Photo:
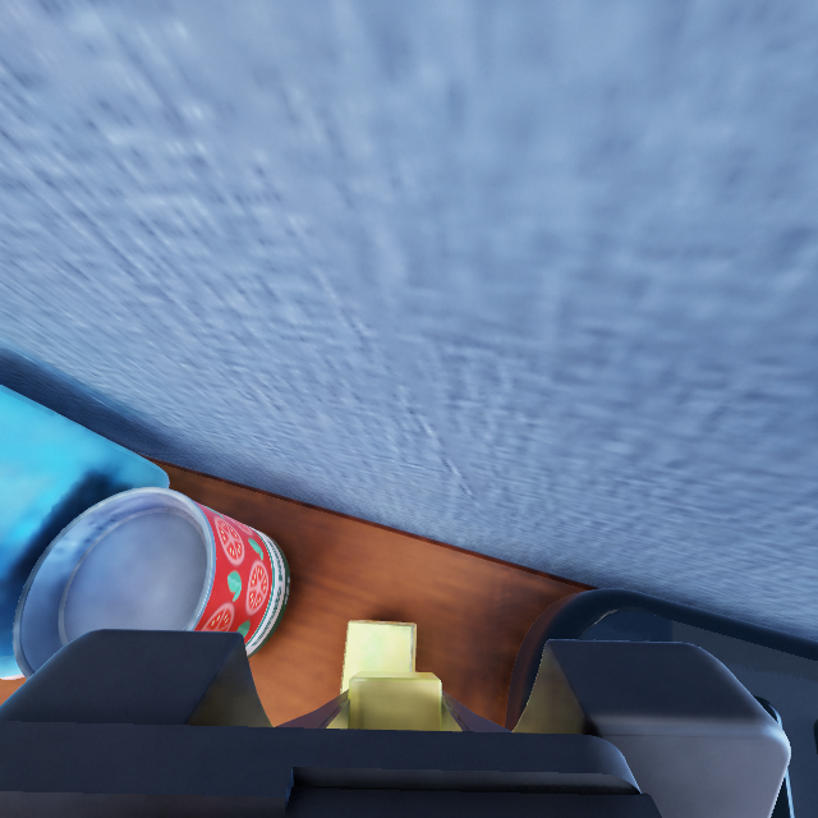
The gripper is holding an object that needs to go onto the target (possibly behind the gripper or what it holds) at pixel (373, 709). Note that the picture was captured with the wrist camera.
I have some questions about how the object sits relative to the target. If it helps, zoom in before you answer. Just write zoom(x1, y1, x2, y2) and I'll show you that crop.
zoom(220, 438, 600, 818)
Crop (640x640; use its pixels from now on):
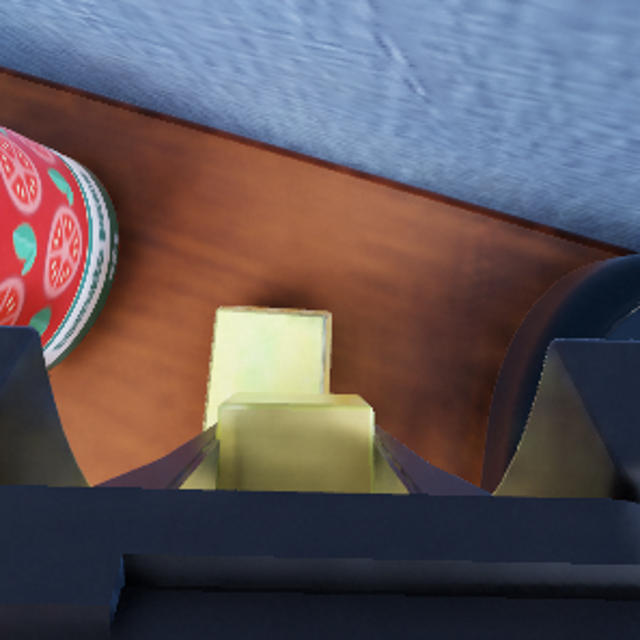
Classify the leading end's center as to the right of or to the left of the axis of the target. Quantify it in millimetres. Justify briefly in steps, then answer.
Leading end at (295, 480), target at (259, 457)
Gap along the axis ≈ 17.0 mm
Pushed straight on, it lands at (303, 462)
Its miss has a component of 43.6 px to the right
Scale that way ≈ 4.21 px/mm
Offset = 43.6 / 4.21 = 10.4 mm
=> 10.4 mm right
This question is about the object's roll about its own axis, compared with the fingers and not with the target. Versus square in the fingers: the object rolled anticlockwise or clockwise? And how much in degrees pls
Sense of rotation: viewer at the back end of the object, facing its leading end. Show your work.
Across its leading end, its midline runs from (227, 480) to (363, 480)
Square in the fingers, that would run from (227, 479) to (363, 482)
So it's rolled about 1° anticlockwise
=> 1° anticlockwise
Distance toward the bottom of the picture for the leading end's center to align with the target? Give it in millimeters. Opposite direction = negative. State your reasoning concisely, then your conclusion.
Leading end at (295, 480), target at (259, 457)
Gap along the axis ≈ 17.0 mm
Pushed straight on, it lands at (303, 462)
Its miss has a component of 4.3 px toward the bottom of the picture
Scale that way ≈ 5.33 px/mm
Offset = 4.3 / 5.33 = 0.8 mm
=> -0.8
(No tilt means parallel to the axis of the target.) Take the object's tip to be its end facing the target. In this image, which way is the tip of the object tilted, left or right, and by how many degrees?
Left, 5 degrees
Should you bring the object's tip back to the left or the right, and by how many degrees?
The right, 5°
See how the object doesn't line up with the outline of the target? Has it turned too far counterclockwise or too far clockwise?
counterclockwise
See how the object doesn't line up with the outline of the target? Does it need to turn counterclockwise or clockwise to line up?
clockwise
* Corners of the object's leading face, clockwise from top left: (233, 392), (361, 392), (366, 580), (221, 580)
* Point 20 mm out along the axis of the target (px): (245, 478)
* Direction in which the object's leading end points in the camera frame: [-0.02, 0.52, 0.85]
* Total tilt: 6°
